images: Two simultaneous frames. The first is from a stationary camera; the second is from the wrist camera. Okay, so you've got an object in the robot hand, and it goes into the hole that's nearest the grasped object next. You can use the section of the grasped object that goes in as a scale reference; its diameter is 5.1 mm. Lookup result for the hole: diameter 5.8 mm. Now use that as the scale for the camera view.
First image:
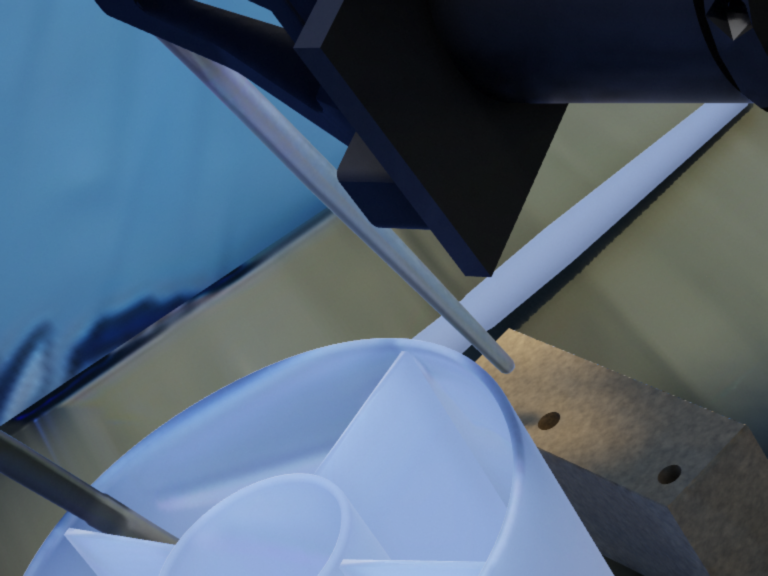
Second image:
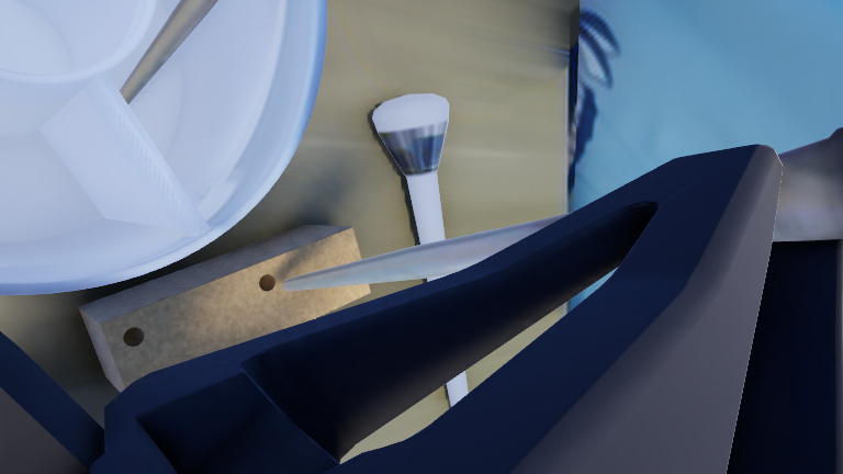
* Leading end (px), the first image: (510, 369)
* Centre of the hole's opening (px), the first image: (549, 421)
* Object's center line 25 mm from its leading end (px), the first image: (447, 305)
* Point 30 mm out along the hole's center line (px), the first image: (491, 331)
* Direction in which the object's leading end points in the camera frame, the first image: [0.59, 0.59, 0.54]
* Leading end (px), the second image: (285, 285)
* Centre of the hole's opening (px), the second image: (267, 282)
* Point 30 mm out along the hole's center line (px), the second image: (307, 292)
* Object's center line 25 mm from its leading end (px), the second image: (321, 279)
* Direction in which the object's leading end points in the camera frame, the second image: [-0.58, 0.13, 0.80]
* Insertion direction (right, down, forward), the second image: [-0.61, -0.03, 0.80]
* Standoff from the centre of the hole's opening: 19.8 mm
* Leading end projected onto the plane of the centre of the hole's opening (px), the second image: (260, 279)
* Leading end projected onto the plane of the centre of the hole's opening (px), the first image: (548, 428)
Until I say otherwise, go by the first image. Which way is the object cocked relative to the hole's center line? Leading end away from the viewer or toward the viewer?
Away
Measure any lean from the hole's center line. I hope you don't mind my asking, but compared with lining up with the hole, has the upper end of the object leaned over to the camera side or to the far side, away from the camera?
Camera side
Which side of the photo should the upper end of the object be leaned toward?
The right.
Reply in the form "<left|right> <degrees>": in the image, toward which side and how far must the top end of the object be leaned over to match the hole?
right 10
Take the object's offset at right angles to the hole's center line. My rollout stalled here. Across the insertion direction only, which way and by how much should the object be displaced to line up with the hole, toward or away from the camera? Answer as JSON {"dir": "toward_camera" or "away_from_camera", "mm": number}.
{"dir": "away_from_camera", "mm": 2.4}
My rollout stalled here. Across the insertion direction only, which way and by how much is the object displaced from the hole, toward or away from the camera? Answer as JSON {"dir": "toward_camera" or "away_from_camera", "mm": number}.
{"dir": "toward_camera", "mm": 2.4}
